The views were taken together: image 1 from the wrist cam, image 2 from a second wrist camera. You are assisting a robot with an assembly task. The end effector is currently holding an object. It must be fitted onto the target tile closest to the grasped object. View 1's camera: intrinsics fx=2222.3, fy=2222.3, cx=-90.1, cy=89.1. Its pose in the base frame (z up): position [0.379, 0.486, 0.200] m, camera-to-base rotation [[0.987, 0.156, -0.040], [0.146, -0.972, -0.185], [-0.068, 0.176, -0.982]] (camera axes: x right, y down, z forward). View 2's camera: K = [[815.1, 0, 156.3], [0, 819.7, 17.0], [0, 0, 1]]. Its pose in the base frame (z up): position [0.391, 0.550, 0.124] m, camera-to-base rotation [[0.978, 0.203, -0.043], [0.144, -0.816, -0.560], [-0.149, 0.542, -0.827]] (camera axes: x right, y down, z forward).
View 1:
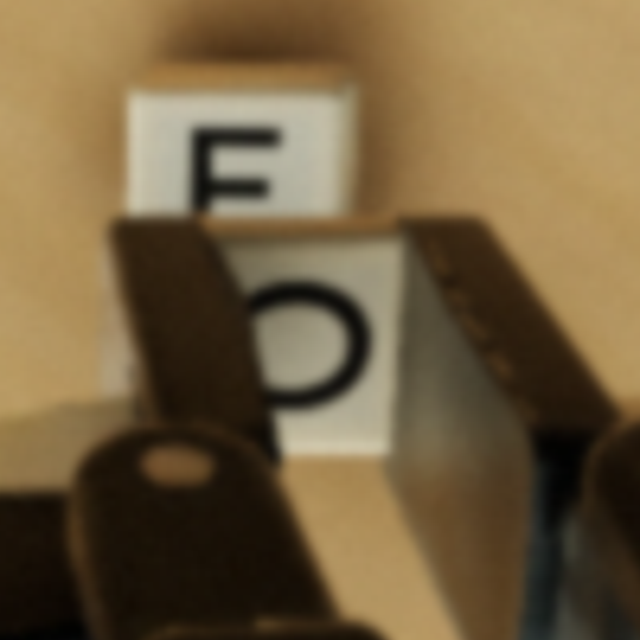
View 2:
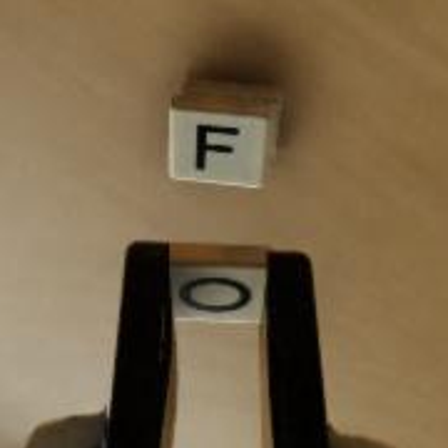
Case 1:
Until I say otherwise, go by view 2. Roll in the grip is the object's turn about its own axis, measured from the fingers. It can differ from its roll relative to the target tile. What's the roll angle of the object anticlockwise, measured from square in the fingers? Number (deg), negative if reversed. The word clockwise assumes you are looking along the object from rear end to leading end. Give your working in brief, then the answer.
Across its leading end, its midline runs from (159, 269) to (272, 274)
Square in the fingers, that would run from (159, 270) to (272, 274)
So it's rolled about 0°
So: 0
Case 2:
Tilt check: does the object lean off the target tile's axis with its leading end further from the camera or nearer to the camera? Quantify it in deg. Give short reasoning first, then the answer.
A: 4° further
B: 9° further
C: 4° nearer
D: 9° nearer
Leading end at (215, 272)
10 mm back along its center line: (215, 330)
If it were straight, that would be at (209, 323)
The difference has a component of 6.2 px further from the camera
At about 4.04 px/mm, that's 6.2 / 4.04 = 1.5 mm
Its rear end leans asin(1.5 / 10) = 9° that way, so its leading end points nearer to the camera
So: D
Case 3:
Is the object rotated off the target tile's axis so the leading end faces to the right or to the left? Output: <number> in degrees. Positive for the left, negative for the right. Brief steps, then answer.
Leading end at (215, 272)
10 mm back along its center line: (215, 330)
If it were straight, that would be at (209, 323)
The difference has a component of 6.4 px to the right
At about 6.43 px/mm, that's 6.4 / 6.43 = 1.0 mm
Its rear end leans asin(1.0 / 10) = 6° that way, so its leading end points to the left
So: +6
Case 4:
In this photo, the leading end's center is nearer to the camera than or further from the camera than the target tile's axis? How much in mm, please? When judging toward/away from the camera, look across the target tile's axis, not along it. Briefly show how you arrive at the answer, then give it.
View 2: leading end at (215, 272), target tile at (217, 149)
View 1: leading end at (284, 324), target tile at (236, 190)
Let g be the gap along the axis, d the offset away from view 2's camera, and s the offset to the right in view 2
s ≈ 2.2 mm
In view 2 it looks 20.0 mm out along the axis: 0.67 g + 0.74 d - 0.01 s = 20.0
In view 1 it looks 10.9 mm out along the axis: 0.23 g + 0.9 d + 0.37 s = 10.9
Solving: g = 24.4 mm, d = 5.0 mm
So: 5.0 mm further
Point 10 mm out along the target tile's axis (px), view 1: (245, 216)
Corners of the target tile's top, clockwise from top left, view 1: (129, 82), (349, 85), (341, 296), (125, 292)
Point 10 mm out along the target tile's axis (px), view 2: (212, 187)
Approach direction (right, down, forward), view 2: [0.15, -0.54, 0.83]
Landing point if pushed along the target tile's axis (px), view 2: (227, 170)
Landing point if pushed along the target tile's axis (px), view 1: (257, 246)
